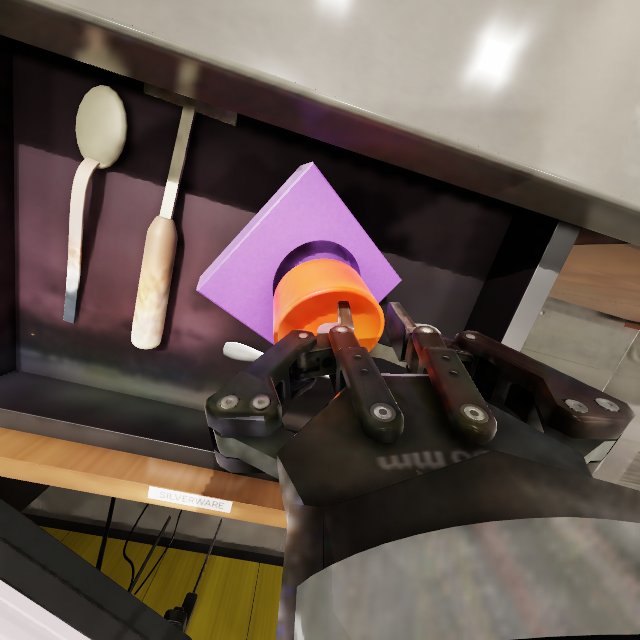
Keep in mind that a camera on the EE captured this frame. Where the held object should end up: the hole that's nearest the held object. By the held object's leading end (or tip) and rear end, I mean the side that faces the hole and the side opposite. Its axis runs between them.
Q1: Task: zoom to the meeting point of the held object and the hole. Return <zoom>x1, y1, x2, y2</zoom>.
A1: <zoom>220, 240, 380, 400</zoom>
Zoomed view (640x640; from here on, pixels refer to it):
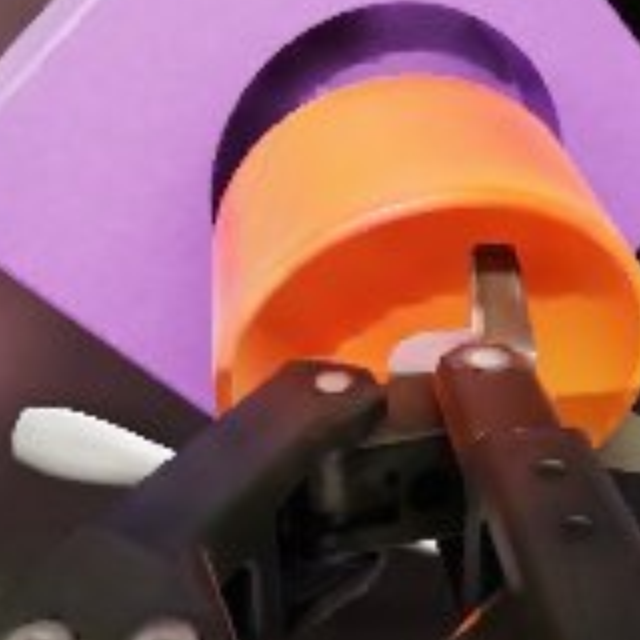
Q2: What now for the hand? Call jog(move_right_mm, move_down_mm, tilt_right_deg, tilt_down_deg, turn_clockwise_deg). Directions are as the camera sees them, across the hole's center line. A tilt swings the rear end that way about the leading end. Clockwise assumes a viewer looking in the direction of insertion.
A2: jog(2.3, -4.2, 7, -14, 0)
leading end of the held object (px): (396, 234)
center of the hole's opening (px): (396, 192)
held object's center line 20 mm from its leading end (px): (421, 315)
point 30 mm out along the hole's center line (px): (462, 260)
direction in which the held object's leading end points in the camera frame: [-0.18, -0.64, 0.75]
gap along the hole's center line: 7.6 mm
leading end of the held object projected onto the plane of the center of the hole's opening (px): (382, 217)
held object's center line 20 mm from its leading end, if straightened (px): (440, 284)
